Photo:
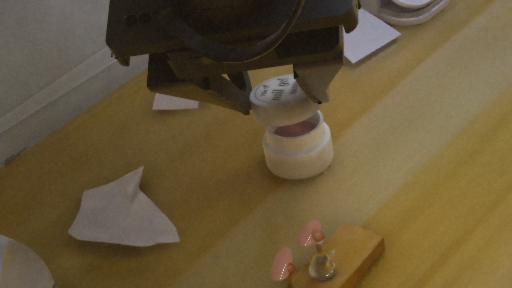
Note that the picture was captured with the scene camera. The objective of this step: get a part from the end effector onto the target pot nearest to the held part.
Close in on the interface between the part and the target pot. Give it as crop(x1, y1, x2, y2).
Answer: crop(210, 50, 330, 170)
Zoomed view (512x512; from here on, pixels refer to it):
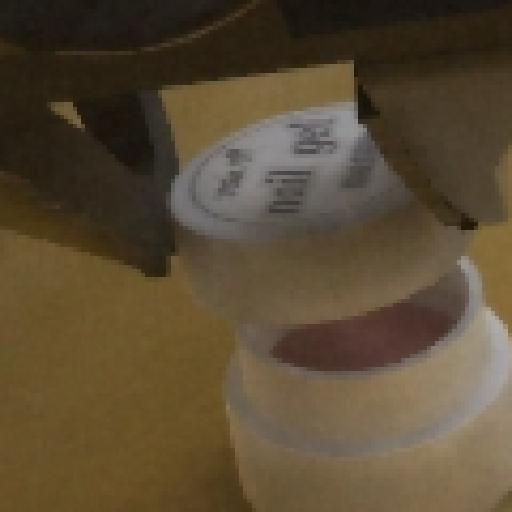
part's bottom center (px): (330, 254)
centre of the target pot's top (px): (357, 303)
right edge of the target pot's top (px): (482, 282)
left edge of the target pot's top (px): (232, 324)
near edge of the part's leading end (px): (339, 320)
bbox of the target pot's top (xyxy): [233, 230, 480, 379]
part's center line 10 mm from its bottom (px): (312, 176)
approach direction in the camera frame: [0.15, 0.79, 0.59]
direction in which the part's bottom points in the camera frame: [0.21, 0.86, 0.46]
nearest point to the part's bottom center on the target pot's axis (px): (347, 244)
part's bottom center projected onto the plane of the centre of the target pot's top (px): (340, 312)
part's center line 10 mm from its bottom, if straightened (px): (318, 182)
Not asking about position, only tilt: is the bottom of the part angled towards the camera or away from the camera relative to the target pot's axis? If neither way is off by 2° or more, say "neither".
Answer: towards
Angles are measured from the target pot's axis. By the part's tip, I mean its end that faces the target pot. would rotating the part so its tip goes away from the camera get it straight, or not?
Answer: yes
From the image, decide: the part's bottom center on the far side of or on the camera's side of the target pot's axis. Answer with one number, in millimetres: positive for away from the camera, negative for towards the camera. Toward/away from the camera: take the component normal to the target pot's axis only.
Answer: -1.2
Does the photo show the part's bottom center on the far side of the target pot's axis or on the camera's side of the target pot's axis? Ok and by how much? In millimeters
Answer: 1.2 mm to the camera's side
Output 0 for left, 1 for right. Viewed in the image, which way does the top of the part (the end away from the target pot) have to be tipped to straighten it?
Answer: 1
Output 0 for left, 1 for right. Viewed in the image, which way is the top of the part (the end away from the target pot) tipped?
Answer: 0
